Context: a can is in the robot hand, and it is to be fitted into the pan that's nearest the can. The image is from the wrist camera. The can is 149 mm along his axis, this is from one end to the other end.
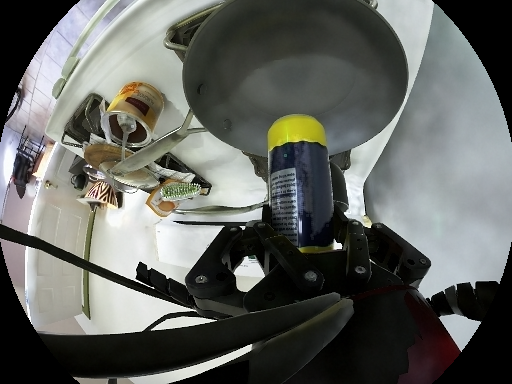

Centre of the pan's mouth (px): (301, 102)
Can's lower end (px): (295, 126)
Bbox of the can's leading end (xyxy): [271, 113, 319, 137]
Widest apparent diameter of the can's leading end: 48 px
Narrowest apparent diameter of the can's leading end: 24 px
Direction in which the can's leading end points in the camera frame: [-0.01, -0.98, 0.18]
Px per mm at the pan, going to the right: 1.1
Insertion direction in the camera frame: [0.04, -0.94, 0.34]
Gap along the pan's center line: 3.7 mm
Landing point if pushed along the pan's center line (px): (295, 124)
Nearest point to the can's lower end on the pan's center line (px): (301, 105)
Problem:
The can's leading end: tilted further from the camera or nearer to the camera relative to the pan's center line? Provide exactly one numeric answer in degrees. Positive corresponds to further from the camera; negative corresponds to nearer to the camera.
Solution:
-10
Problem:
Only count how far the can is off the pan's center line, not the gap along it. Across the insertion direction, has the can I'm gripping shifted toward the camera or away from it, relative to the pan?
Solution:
It has shifted away from the camera.
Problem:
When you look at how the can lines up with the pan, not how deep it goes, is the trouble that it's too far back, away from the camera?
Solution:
Yes
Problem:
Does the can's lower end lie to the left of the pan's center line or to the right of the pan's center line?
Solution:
Left
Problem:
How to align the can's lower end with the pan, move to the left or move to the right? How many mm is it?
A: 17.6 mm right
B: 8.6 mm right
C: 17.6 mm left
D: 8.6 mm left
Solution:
B
